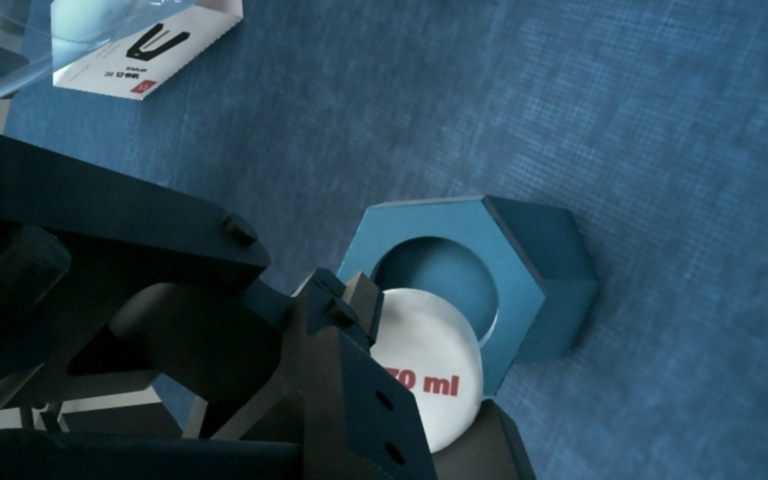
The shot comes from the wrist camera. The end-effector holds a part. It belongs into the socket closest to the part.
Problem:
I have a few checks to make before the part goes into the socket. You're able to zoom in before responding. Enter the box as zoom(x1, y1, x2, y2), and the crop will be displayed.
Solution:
zoom(240, 180, 540, 480)
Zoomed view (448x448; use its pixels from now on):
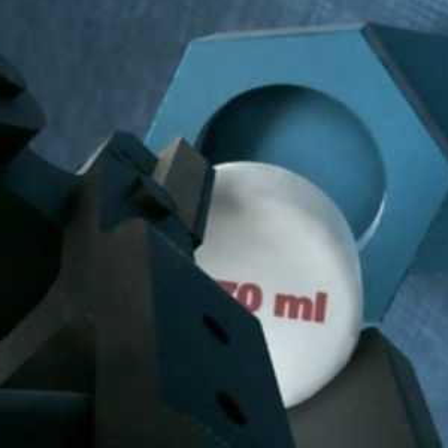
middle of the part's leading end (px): (251, 261)
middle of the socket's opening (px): (285, 182)

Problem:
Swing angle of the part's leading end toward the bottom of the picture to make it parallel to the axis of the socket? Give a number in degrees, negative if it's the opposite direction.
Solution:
7

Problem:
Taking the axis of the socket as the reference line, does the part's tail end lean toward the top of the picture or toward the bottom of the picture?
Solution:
down
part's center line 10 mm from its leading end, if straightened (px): (241, 280)
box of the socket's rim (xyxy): [188, 84, 385, 278]

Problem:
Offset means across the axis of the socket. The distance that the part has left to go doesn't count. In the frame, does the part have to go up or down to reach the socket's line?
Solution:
It has to go up in the frame.

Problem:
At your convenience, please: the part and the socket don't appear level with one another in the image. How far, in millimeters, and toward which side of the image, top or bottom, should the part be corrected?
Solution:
Toward the top, 7.1 mm

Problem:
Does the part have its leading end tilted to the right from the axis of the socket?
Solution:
no

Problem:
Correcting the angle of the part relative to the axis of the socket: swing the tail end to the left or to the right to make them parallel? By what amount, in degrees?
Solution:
5° left
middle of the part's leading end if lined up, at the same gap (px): (265, 216)
